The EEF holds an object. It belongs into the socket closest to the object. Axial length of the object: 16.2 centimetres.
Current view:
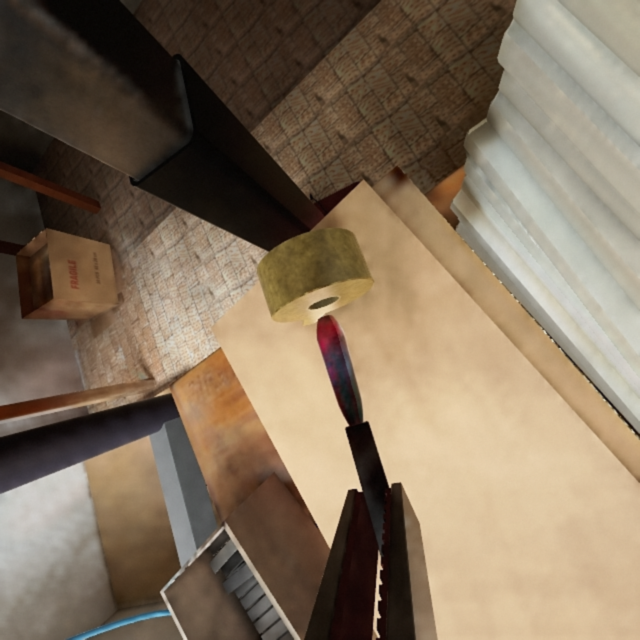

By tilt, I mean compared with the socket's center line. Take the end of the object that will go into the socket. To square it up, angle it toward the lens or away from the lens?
Toward the lens

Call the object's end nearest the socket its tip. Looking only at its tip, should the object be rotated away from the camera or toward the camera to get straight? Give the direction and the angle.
Toward the camera, 10°

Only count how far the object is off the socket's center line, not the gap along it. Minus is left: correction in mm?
2.3 mm

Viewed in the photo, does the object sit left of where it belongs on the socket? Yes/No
Yes

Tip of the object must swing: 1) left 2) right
1

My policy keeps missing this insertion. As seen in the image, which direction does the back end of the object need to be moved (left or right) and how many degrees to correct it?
Right, 3 degrees
